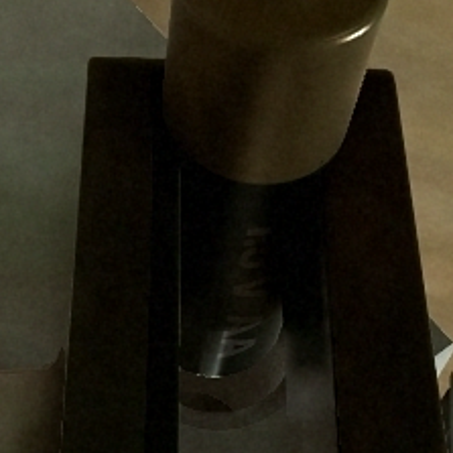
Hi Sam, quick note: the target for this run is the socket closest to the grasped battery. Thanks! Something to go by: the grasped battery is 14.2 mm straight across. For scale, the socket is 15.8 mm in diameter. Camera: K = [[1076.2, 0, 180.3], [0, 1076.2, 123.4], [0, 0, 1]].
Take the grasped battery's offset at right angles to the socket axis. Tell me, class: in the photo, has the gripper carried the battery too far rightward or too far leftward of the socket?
It has carried it too far leftward.
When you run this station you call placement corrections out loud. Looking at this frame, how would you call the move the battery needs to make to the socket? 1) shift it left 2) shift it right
2
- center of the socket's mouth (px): (214, 337)
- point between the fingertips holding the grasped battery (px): (237, 136)
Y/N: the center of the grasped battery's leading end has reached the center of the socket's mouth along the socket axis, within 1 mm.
yes
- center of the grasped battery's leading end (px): (210, 316)
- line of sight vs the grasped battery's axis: 28 degrees
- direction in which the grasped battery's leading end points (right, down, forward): [-0.08, 0.61, 0.79]
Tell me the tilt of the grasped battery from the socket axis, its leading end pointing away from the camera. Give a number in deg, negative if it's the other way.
1
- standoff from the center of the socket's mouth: 0.7 mm
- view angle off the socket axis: 28 degrees
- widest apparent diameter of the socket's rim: 159 px
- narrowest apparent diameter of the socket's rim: 142 px
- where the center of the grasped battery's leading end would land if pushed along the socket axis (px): (209, 319)
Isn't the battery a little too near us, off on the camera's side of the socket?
No
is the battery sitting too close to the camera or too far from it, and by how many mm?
too far from the camera, 1.8 mm
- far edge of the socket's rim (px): (228, 271)
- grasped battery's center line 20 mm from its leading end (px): (233, 208)
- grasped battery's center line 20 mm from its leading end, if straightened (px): (233, 205)
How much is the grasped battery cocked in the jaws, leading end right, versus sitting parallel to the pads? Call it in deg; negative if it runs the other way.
-1
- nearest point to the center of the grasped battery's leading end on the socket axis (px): (214, 334)
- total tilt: 1 degree
